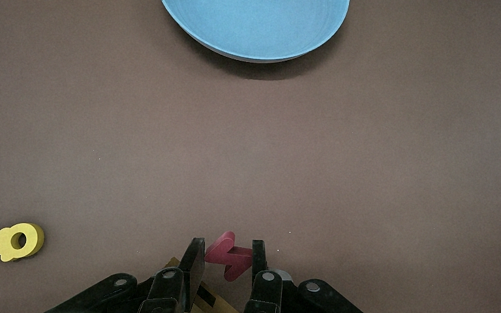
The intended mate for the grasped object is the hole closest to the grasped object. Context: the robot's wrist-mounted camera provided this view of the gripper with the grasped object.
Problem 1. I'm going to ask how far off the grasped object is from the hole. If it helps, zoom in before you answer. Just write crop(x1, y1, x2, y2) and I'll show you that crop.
crop(140, 193, 260, 313)
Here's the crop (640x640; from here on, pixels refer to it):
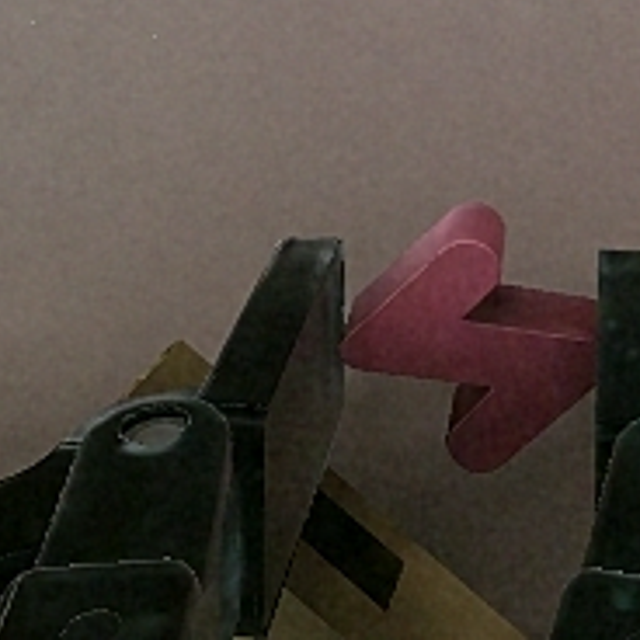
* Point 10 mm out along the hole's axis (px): [365, 445]
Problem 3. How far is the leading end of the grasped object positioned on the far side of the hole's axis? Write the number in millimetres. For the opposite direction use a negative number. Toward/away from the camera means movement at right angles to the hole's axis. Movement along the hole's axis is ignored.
7.6
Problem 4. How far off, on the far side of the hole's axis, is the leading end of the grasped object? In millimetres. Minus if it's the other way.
7.6
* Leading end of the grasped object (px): [409, 396]
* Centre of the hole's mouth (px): [310, 512]
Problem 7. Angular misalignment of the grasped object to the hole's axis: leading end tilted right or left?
Left
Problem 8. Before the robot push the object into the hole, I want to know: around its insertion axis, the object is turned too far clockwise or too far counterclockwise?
Too far counterclockwise
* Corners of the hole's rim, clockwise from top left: [239, 419], [405, 563], [386, 612], [209, 458]
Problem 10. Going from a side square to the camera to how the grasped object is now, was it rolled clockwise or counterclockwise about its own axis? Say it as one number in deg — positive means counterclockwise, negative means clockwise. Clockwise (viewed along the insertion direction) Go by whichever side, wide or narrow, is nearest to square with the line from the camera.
23
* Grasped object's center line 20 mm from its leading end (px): [529, 288]
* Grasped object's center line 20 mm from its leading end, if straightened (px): [517, 266]
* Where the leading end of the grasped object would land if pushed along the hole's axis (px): [336, 484]
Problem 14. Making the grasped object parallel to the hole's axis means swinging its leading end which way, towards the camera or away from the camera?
Towards
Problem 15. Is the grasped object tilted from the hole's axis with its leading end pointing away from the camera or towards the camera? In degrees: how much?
Away, 5°
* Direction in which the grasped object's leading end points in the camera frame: [-0.70, 0.69, 0.18]
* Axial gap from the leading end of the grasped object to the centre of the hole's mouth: 13.7 mm
